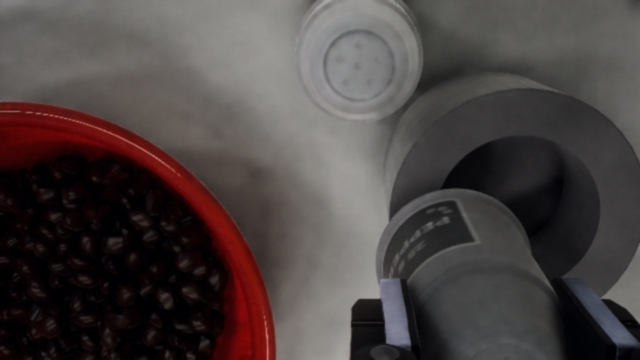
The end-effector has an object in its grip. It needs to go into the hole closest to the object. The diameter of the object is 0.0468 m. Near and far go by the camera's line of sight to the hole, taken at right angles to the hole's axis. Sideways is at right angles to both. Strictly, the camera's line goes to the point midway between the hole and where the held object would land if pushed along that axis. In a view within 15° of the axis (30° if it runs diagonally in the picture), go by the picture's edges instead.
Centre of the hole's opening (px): (516, 215)
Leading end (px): (452, 261)
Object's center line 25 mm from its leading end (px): (466, 294)
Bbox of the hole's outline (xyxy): [435, 136, 600, 290]
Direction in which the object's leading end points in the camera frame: [0.04, -0.23, 0.97]
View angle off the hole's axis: 22°
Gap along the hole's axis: 5 mm
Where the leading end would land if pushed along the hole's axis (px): (449, 255)
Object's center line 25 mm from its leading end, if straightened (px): (464, 295)
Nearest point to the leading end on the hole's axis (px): (520, 220)
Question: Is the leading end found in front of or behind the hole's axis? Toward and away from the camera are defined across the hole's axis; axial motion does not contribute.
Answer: Behind
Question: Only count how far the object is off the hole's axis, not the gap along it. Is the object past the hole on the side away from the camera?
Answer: Yes
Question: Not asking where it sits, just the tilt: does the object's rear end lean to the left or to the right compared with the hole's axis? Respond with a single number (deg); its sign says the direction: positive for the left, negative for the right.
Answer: -1
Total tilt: 1°
